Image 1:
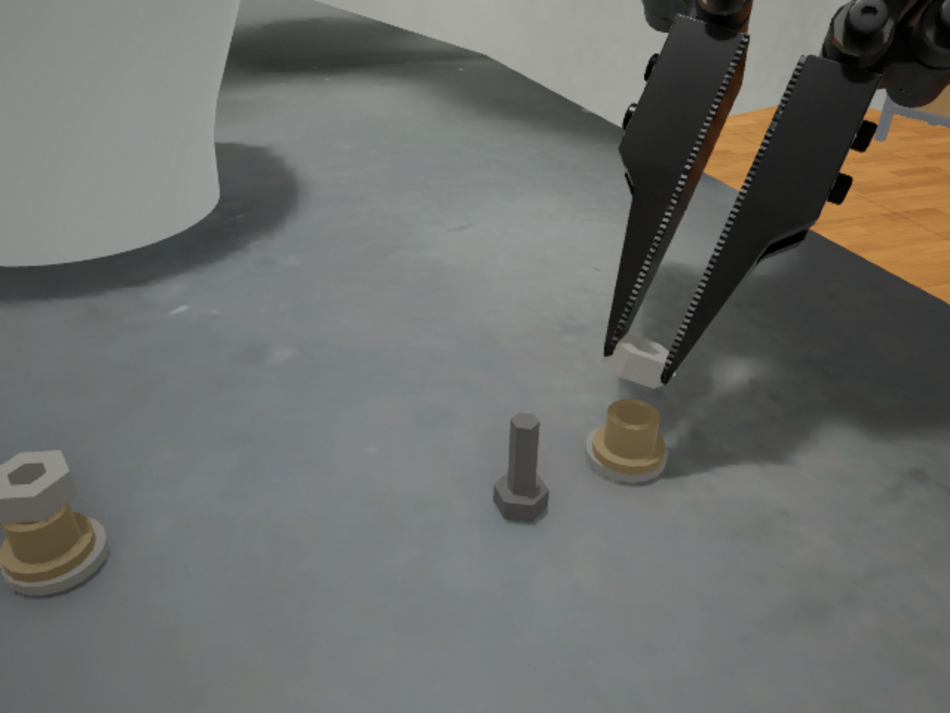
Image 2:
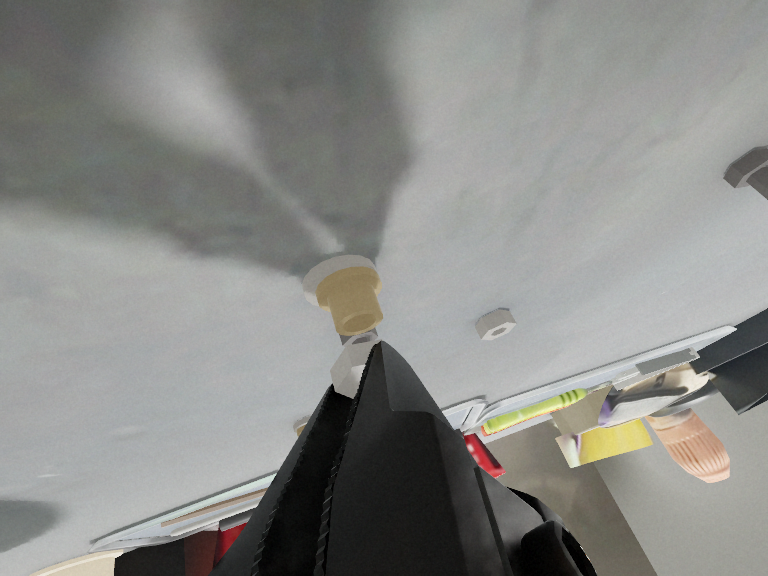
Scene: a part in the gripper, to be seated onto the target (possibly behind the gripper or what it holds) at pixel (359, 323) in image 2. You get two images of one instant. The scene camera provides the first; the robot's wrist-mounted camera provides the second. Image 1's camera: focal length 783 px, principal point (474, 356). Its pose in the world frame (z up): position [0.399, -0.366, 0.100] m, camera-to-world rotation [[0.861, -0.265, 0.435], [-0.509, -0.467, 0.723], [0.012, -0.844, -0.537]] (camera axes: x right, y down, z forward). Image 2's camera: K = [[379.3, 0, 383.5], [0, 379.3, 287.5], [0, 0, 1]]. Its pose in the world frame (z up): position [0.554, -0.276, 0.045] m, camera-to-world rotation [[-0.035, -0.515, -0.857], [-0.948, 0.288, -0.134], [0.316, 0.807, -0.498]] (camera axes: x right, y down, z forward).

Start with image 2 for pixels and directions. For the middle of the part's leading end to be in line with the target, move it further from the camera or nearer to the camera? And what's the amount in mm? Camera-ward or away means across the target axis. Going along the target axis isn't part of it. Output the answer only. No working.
0.5 mm further
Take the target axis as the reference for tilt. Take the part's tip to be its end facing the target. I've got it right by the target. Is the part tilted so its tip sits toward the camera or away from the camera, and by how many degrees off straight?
Tip away from the camera, 19.4°
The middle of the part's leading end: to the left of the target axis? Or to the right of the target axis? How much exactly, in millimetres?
1.6 mm left
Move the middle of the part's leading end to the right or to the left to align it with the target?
Right
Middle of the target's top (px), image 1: (633, 413)
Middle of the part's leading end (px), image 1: (635, 371)
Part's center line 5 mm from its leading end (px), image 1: (645, 347)
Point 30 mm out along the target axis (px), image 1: (655, 270)
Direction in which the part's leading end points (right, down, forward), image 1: [-0.29, 0.89, 0.35]
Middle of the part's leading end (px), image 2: (364, 363)
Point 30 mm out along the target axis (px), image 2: (412, 482)
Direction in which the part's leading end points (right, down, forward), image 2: [-0.27, -0.59, 0.76]
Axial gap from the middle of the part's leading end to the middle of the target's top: 8.5 mm
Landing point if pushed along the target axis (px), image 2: (351, 324)
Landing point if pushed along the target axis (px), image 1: (629, 408)
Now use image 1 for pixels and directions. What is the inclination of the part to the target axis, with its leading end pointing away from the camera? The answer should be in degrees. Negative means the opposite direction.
-14.4
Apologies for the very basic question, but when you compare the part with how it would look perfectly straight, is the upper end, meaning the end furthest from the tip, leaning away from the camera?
Yes
